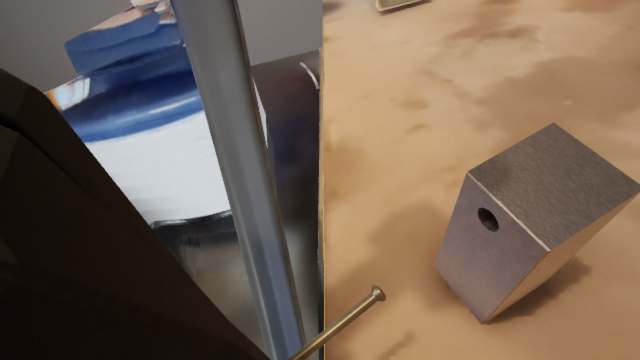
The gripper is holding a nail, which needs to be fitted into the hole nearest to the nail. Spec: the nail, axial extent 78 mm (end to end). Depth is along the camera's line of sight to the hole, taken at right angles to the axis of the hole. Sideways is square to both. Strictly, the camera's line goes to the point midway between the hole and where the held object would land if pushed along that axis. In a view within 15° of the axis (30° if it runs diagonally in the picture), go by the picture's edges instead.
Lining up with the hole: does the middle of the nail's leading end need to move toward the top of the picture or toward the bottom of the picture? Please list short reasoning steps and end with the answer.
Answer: Leading end at x=381, y=290, hole at x=487, y=219
Gap along the axis ≈ 33.6 mm
Pushed straight in, it lands at x=487, y=225
Its miss has a component of 4.8 px toward the bottom of the picture
Scale that way ≈ 4.02 px/mm
Offset = 4.8 / 4.02 = 1.2 mm
So: up

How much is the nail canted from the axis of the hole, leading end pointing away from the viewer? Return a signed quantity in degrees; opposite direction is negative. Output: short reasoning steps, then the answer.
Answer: If it were straight, the nail would be seen about 78° from end-on
It's seen about 86° from end-on
Its back end leans 86 - 78 = 8° away from the viewer, so its leading end points toward the viewer
So: -8

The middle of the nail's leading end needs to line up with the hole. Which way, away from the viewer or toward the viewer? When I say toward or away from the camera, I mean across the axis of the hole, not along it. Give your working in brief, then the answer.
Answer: Leading end at x=381, y=290, hole at x=487, y=219
Gap along the axis ≈ 33.6 mm
Pushed straight in, it lands at x=487, y=225
Its miss has a component of 3.8 px away from the viewer
Scale that way ≈ 1.95 px/mm
Offset = 3.8 / 1.95 = 1.9 mm
So: toward

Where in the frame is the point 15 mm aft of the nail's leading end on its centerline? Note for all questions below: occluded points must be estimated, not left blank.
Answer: x=333, y=329

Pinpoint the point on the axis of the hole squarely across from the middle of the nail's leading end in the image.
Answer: x=380, y=285
